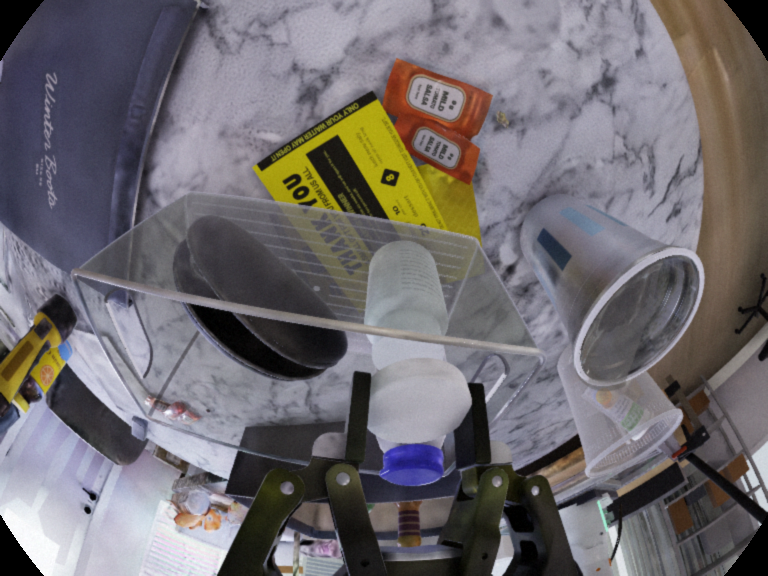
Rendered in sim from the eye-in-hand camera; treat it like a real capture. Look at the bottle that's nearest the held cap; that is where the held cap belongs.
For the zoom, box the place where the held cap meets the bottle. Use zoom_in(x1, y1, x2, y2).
zoom_in(300, 200, 530, 430)
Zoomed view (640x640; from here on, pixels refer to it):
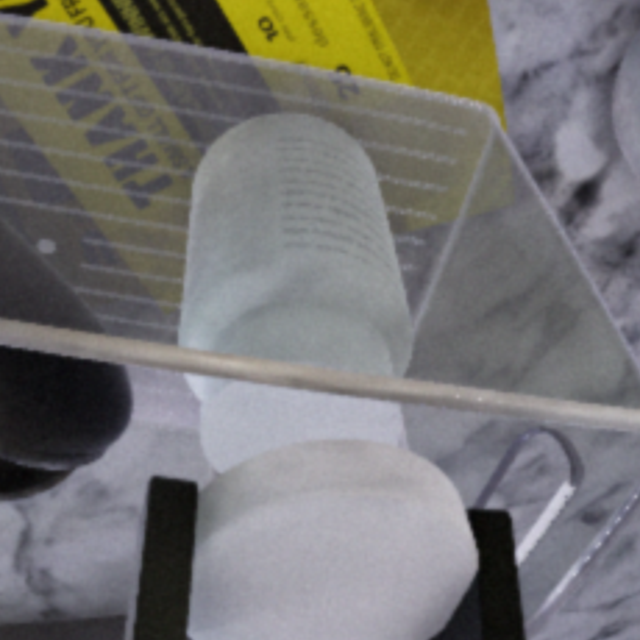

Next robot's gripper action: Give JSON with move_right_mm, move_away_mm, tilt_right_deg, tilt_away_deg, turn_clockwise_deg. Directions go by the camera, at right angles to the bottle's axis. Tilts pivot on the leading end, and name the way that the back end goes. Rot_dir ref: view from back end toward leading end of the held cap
{"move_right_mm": -2.0, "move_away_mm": 13.6, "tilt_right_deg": -3, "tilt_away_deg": 5, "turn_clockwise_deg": 0}
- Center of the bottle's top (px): (301, 436)
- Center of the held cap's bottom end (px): (320, 545)
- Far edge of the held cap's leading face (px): (326, 627)
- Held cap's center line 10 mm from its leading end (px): (328, 593)
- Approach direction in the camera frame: [0.01, -0.56, 0.83]

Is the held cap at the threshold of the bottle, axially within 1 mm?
No
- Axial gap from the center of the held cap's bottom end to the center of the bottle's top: 37.1 mm
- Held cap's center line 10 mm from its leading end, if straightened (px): (324, 597)
